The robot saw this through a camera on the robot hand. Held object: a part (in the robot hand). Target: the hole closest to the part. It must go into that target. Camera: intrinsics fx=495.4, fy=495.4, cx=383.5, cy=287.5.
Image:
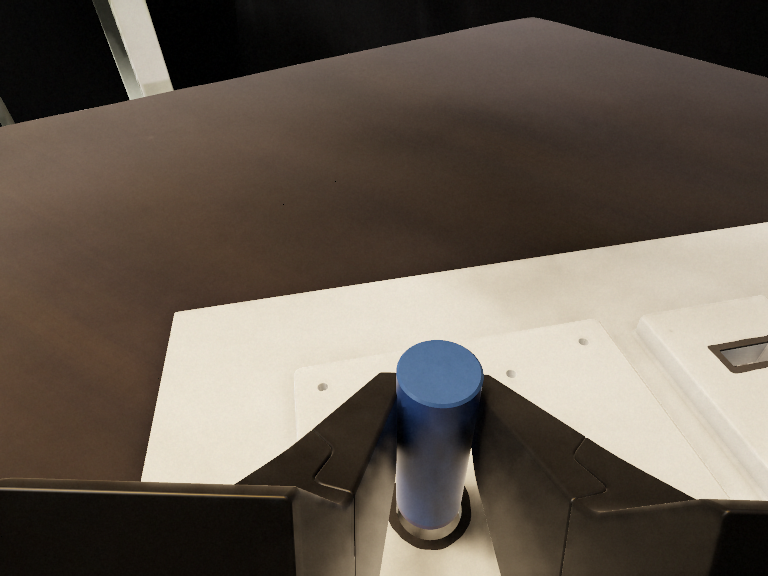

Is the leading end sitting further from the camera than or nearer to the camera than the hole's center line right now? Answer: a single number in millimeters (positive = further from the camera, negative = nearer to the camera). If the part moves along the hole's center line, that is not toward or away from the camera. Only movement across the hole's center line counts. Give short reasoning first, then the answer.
Leading end at (428, 497), hole at (428, 506)
Gap along the axis ≈ 7.9 mm
Pushed straight in, it lands at (427, 512)
Its miss has a component of 6.1 px nearer to the camera
Scale that way ≈ 3.8 px/mm
Offset = 6.1 / 3.8 = 1.6 mm
=> -1.6
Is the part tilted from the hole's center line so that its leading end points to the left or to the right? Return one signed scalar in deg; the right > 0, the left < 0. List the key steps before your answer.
Leading end at (428, 497)
30 mm back along its center line: (434, 428)
If it were straight, that would be at (430, 428)
The difference has a component of 4.1 px to the right
At about 4.81 px/mm, that's 4.1 / 4.81 = 0.9 mm
Its tail end leans asin(0.9 / 30) = 2° that way, so its leading end points to the left
=> -2
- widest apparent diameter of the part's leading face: 66 px
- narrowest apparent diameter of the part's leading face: 61 px
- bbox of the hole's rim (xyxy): [396, 475, 461, 540]
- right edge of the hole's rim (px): (462, 508)
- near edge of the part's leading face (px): (427, 530)
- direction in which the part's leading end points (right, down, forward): [0.02, 0.76, 0.66]
